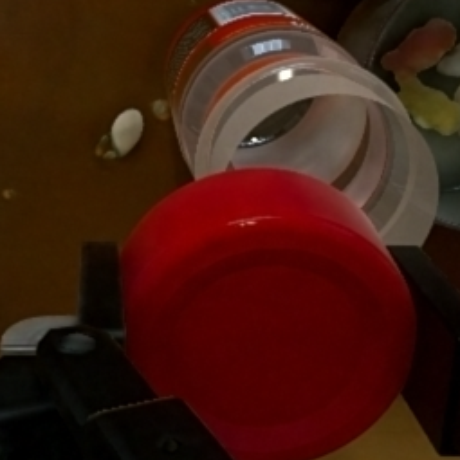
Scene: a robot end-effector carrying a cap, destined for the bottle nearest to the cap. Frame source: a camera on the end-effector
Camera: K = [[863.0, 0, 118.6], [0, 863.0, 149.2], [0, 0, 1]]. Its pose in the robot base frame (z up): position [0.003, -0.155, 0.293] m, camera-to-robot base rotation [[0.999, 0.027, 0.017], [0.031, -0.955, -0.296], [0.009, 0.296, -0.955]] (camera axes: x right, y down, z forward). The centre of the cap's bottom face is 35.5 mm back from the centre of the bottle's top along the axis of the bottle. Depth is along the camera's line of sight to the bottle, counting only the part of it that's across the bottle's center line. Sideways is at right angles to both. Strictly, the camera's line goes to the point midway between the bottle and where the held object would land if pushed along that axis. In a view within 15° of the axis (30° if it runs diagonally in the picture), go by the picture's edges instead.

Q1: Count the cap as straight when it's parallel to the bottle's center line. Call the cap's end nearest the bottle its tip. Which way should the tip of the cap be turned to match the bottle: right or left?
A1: Left
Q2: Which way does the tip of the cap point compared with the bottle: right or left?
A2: Right
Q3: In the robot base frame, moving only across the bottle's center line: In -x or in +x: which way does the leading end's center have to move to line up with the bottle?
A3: +x
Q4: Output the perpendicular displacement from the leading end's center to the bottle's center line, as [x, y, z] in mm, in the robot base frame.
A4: [18.0, 13.0, 0.0]
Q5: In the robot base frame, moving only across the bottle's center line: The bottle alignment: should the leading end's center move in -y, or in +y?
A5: +y
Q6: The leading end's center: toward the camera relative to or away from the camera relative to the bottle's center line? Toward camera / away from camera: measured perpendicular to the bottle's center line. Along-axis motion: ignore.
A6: away
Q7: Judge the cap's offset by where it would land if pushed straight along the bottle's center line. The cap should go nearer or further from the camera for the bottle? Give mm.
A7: Nearer, 2.7 mm.
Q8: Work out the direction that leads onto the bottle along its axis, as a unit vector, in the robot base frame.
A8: [0.00, 0.00, -1.00]
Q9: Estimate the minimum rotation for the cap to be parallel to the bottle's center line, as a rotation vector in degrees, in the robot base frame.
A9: [-4, 0, 0]
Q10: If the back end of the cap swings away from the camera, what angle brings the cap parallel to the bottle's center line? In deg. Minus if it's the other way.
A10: -4.1
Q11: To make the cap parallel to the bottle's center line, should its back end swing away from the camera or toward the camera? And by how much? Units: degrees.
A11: toward, 4.1 degrees
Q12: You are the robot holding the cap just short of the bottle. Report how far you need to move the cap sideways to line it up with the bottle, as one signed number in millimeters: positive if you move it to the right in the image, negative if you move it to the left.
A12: +22.0 mm
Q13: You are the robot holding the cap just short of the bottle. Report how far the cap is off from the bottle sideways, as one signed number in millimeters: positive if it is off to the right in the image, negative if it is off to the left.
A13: -22.0 mm
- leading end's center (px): [249, 293]
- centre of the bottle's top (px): [309, 172]
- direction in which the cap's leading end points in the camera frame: [-0.01, -0.37, 0.93]
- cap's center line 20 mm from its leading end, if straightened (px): [268, 347]
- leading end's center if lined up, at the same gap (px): [350, 232]
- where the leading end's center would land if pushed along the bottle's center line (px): [226, 223]
